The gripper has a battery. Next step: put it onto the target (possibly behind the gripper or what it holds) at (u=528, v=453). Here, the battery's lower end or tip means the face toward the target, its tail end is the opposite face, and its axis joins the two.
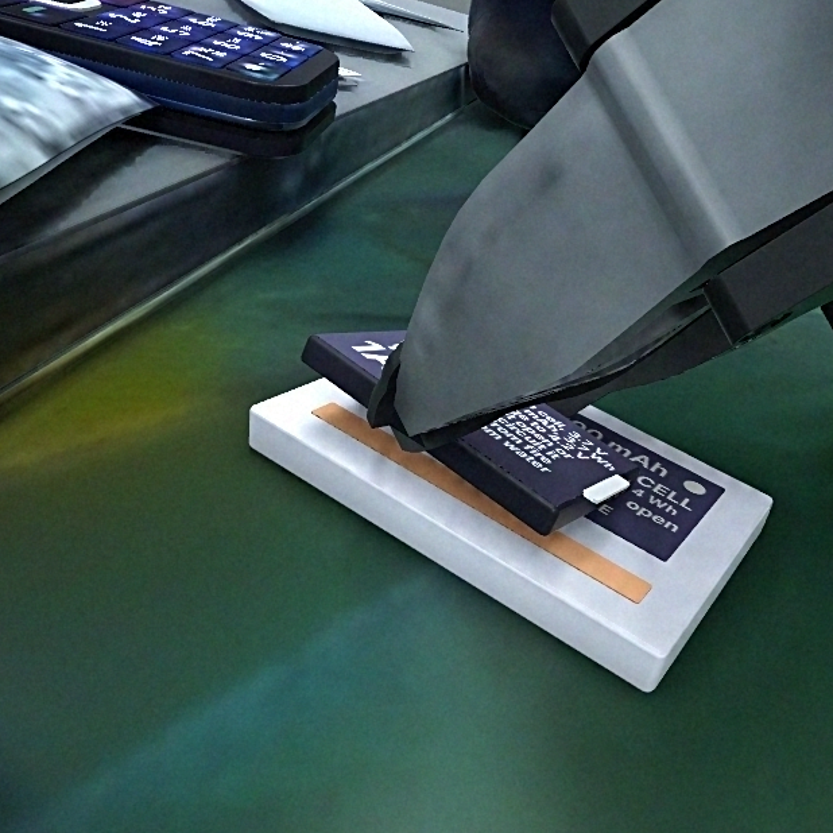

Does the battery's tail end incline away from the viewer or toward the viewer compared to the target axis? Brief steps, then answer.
Lower end at (474, 429)
10 mm back along its center line: (497, 380)
If it were straight, that would be at (483, 380)
The difference has a component of 4.9 px away from the viewer
At about 2.98 px/mm, that's 4.9 / 2.98 = 1.6 mm
Its tail end leans asin(1.6 / 10) = 9° that way, so its lower end points toward the viewer
Final answer: Away
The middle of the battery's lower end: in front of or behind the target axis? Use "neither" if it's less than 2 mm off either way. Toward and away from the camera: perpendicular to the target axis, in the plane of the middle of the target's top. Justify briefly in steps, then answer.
Lower end at (474, 429), target at (528, 453)
Gap along the axis ≈ 7.3 mm
Pushed straight on, it lands at (467, 463)
Its miss has a component of 20.2 px toward the viewer
Scale that way ≈ 3.21 px/mm
Offset = 20.2 / 3.21 = 6.3 mm
Final answer: In front
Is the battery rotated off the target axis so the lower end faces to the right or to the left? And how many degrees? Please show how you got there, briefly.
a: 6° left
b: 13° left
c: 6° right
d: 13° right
Lower end at (474, 429)
10 mm back along its center line: (497, 380)
If it were straight, that would be at (483, 380)
The difference has a component of 13.3 px to the right
At about 6.08 px/mm, that's 13.3 / 6.08 = 2.2 mm
Its tail end leans asin(2.2 / 10) = 13° that way, so its lower end points to the left
Final answer: b
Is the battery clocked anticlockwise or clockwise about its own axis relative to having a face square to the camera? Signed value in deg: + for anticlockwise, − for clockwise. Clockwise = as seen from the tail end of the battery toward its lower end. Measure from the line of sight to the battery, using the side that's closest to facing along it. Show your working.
Across its lower end, its midline runs from (366, 354) to (593, 513)
Square to the camera, that would run from (328, 366) to (609, 488)
So it's rolled about 27° clockwise
Final answer: -27
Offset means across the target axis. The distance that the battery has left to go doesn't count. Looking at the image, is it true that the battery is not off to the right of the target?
Yes
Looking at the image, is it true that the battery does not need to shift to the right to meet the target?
No
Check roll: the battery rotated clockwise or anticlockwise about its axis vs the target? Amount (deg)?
1° clockwise
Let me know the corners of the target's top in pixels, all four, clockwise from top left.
(243, 404), (444, 327), (777, 496), (665, 659)
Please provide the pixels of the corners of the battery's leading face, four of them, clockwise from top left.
(296, 359), (423, 349), (632, 491), (544, 540)
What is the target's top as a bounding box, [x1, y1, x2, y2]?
[243, 327, 777, 659]
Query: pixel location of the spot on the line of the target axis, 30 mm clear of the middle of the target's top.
(561, 310)
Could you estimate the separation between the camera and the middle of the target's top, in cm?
14.7 cm
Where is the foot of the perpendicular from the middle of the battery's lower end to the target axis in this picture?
(536, 421)
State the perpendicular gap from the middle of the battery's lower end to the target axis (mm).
12.1
